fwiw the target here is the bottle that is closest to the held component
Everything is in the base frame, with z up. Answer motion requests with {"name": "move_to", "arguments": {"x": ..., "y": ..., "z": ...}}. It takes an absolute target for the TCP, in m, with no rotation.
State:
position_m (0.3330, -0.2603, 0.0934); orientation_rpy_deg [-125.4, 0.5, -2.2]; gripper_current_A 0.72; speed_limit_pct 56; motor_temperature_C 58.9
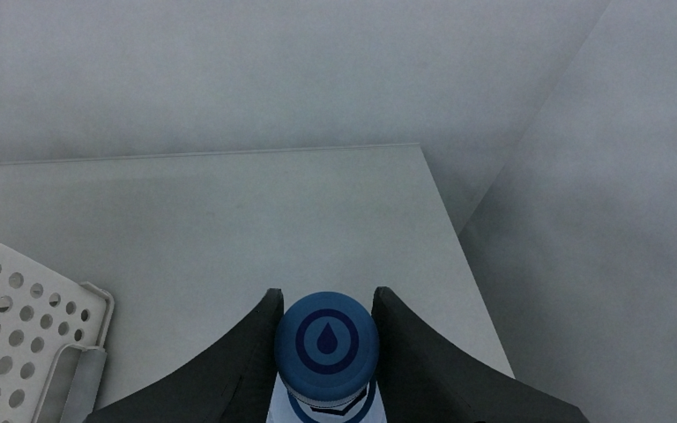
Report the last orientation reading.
[-125.4, 0.5, -2.2]
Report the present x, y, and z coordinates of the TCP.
(0.3330, -0.2603, 0.0934)
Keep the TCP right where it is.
{"name": "move_to", "arguments": {"x": 0.3330, "y": -0.2603, "z": 0.0934}}
